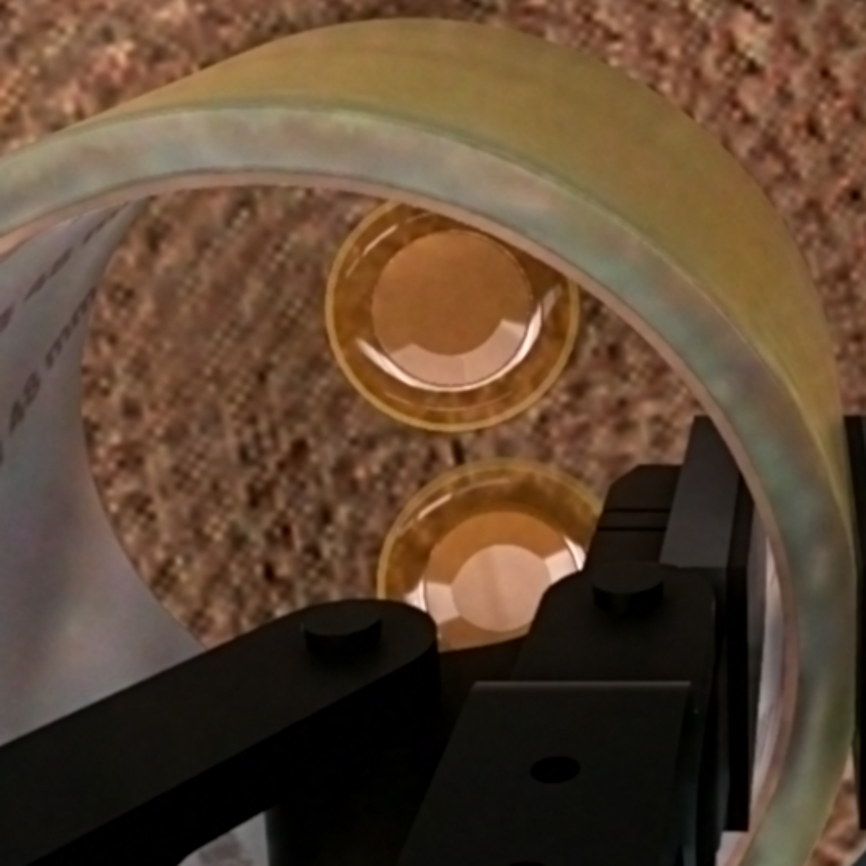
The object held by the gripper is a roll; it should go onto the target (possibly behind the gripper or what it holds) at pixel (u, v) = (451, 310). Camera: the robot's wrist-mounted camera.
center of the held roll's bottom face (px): (436, 423)
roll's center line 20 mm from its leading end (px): (394, 495)
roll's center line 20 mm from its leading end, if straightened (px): (418, 455)
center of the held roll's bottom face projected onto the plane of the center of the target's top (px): (448, 401)
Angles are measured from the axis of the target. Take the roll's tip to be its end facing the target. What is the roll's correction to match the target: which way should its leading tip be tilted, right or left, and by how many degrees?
Left, 6.8 degrees
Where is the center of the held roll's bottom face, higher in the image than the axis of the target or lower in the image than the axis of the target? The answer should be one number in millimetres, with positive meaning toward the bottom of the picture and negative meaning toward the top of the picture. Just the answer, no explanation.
11.0
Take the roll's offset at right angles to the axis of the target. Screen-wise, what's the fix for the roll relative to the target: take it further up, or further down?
Take it further up on the screen.
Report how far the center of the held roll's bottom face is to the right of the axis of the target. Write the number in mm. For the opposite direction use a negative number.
-0.5
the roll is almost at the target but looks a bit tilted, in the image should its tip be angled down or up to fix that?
its tip should be angled down.
